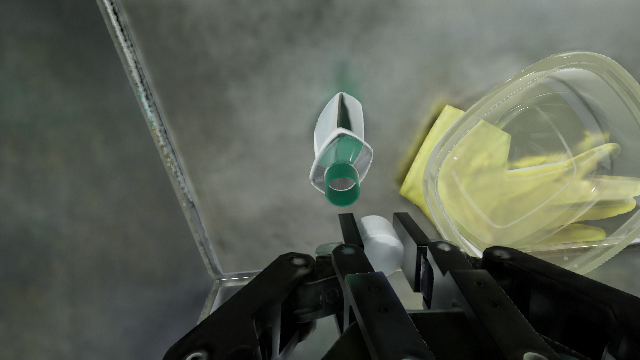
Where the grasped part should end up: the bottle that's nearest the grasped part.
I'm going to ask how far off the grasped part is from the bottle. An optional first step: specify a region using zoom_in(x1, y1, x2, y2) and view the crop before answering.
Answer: zoom_in(300, 140, 430, 270)
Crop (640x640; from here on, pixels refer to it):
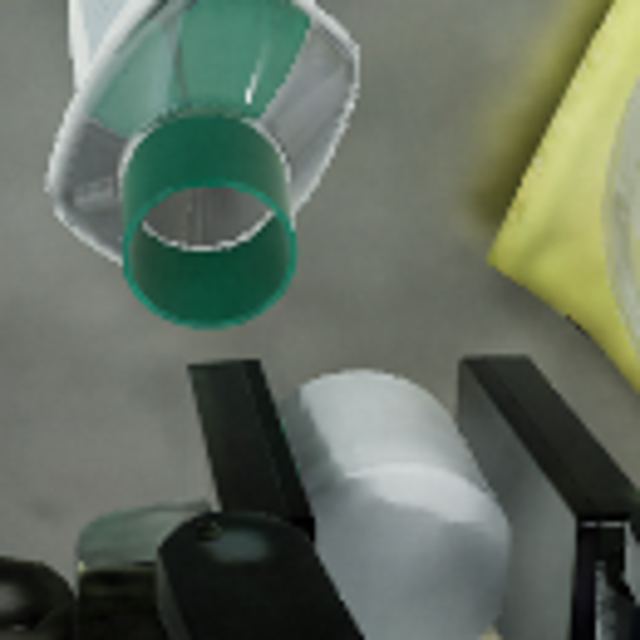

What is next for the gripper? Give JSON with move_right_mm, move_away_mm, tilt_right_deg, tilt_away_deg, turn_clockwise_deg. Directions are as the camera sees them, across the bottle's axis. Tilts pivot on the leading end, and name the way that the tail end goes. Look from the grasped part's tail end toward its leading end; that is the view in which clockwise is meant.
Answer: {"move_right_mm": -12.1, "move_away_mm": -9.0, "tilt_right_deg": -6, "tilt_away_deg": 8, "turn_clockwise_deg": 0}
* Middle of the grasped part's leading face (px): [350, 472]
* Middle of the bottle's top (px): [209, 255]
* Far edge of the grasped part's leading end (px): [363, 568]
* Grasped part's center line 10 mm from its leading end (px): [372, 525]
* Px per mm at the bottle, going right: 8.8
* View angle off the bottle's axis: 31.4°
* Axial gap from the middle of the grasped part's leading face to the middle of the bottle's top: 30 mm
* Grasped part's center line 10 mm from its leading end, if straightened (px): [362, 539]
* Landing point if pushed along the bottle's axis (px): [322, 309]
